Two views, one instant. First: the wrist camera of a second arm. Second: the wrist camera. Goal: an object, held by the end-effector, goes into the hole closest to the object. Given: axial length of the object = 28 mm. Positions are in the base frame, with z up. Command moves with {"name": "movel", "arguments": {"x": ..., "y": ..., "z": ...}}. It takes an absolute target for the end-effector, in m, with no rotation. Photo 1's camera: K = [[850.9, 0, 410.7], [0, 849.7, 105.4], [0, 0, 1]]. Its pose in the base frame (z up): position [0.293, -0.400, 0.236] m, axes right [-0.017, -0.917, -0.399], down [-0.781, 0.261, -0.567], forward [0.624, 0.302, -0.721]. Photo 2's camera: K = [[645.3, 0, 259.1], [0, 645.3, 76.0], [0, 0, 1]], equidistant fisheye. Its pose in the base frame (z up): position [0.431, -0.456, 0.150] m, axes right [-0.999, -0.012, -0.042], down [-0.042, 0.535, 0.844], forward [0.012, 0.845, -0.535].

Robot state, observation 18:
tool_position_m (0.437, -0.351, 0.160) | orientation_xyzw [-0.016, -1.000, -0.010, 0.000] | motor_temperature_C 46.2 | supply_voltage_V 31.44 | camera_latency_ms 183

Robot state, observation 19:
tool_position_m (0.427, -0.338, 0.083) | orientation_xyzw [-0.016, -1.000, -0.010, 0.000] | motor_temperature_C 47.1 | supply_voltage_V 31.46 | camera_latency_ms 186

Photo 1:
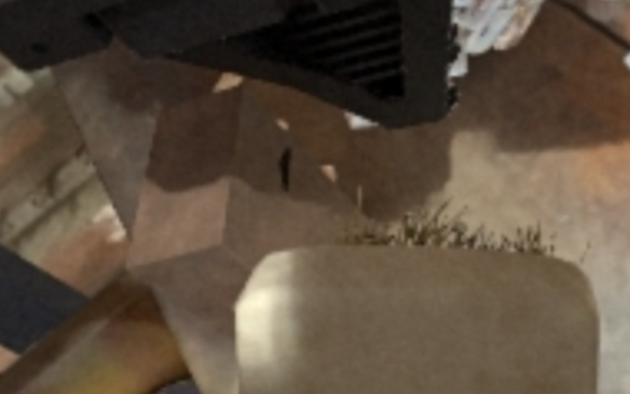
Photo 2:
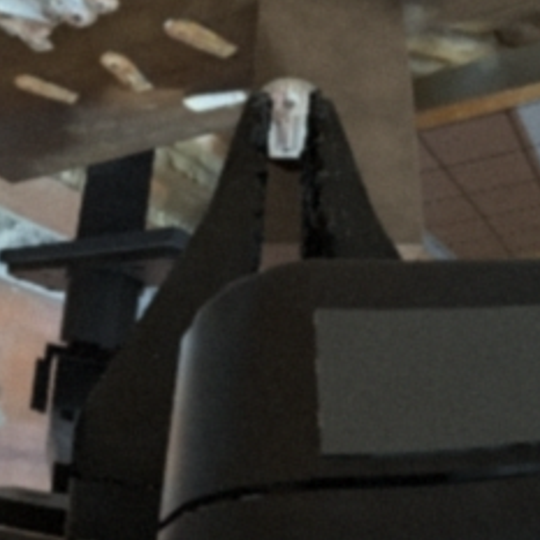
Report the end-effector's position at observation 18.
(0.437, -0.351, 0.160)

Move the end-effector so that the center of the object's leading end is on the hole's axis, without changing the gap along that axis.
{"name": "movel", "arguments": {"x": 0.424, "y": -0.338, "z": 0.074}}
